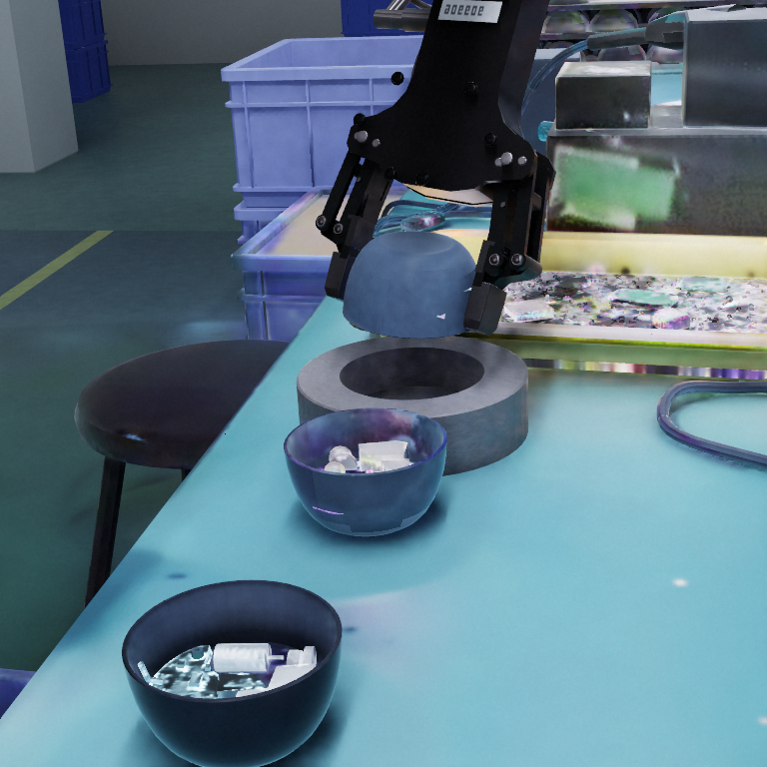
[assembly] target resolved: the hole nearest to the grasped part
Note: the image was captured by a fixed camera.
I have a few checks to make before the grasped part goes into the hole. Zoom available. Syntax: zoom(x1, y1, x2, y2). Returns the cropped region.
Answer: zoom(270, 190, 580, 500)
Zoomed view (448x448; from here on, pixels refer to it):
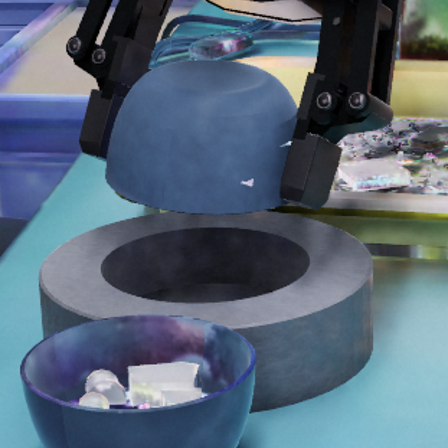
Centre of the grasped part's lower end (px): (207, 178)
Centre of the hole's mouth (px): (205, 263)
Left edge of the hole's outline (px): (100, 267)
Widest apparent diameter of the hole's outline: 209 px
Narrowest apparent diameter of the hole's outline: 75 px
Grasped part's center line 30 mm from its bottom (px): (210, 82)
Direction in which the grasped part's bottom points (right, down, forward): [-0.02, 0.92, 0.40]
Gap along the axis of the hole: 26 mm
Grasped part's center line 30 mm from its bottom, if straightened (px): (203, 81)
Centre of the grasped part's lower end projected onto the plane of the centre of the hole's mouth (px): (210, 258)
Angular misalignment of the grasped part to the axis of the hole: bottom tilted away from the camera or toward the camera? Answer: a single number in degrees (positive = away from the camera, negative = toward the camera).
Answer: 2
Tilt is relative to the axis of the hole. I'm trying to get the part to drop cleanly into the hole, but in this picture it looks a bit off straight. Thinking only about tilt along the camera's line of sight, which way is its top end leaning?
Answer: Toward the camera
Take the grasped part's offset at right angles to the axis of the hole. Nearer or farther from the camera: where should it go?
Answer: nearer
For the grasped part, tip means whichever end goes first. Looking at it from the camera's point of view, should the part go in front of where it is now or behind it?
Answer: front
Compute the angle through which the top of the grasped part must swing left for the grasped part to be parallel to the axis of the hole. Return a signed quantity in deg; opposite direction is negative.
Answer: 4
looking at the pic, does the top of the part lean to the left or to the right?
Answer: right
